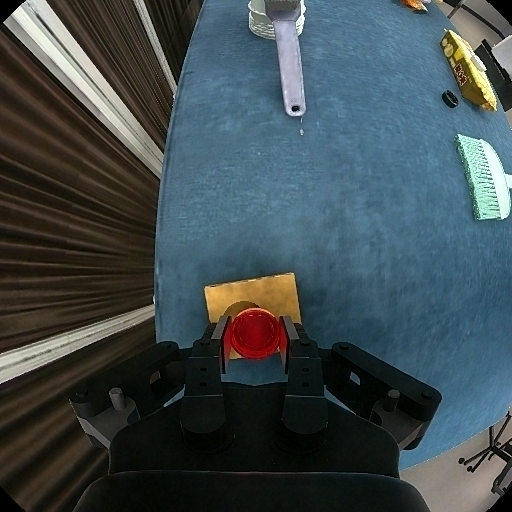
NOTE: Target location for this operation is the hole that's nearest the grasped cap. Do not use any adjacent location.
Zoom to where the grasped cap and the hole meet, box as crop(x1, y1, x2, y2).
crop(190, 260, 300, 370)
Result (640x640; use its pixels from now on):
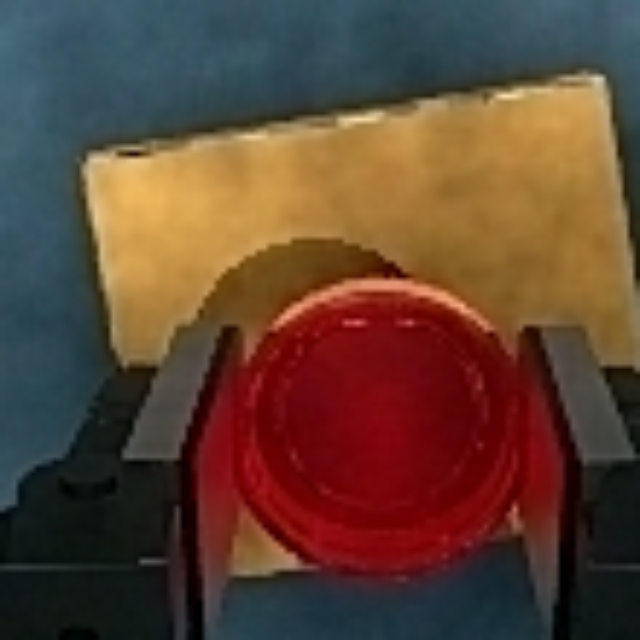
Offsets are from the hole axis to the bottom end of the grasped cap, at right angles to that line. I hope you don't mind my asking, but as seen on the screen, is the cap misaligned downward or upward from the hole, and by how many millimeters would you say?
Upward, 2.3 mm
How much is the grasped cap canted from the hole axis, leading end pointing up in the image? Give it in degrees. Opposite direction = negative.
0
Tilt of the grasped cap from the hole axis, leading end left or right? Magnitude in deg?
Left, 1°
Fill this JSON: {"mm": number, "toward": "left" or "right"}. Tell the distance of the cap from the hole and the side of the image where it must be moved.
{"mm": 8.6, "toward": "left"}
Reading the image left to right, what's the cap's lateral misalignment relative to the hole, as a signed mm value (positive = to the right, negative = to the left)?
+8.6 mm
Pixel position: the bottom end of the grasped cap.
[380, 410]
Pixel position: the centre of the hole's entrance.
[317, 367]
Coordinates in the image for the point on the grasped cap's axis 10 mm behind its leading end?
[381, 435]
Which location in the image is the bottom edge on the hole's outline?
[318, 489]
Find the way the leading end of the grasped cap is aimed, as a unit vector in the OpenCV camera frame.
[-0.01, 0.04, 1.00]
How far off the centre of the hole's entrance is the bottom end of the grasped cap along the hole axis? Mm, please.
Hard to tell from nearly end-on: about 15 to 35 mm. A look from the side would settle it.
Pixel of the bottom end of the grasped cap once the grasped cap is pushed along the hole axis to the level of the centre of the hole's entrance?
[380, 351]
